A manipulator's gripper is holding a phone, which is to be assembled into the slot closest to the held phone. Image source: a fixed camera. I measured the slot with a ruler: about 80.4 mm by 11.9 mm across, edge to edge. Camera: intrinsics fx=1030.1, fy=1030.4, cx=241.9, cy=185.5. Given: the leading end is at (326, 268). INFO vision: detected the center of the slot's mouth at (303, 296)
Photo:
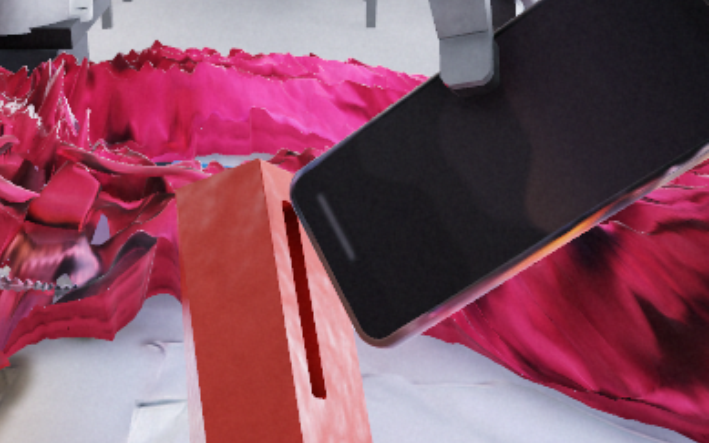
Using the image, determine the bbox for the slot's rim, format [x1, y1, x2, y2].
[280, 198, 327, 399]
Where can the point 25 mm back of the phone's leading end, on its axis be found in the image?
(380, 233)
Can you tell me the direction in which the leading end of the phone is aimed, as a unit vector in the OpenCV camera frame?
[-0.79, 0.55, 0.28]
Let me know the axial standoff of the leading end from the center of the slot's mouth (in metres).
0.0183 m
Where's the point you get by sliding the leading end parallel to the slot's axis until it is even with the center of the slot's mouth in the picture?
(285, 281)
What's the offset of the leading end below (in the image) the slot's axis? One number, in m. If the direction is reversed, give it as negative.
-0.0078
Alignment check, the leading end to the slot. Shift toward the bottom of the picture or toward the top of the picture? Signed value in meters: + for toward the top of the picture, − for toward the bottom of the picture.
-0.0078
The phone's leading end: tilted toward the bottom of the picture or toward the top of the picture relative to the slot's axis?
Down
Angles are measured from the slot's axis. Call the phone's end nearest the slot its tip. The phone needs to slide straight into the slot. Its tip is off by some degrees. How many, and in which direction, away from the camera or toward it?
10 degrees, toward the camera.
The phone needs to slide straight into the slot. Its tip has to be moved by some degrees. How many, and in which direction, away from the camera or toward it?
10 degrees, away from the camera.
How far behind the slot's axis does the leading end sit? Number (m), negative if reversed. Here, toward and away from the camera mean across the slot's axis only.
-0.0108
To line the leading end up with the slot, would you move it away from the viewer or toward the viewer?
Away
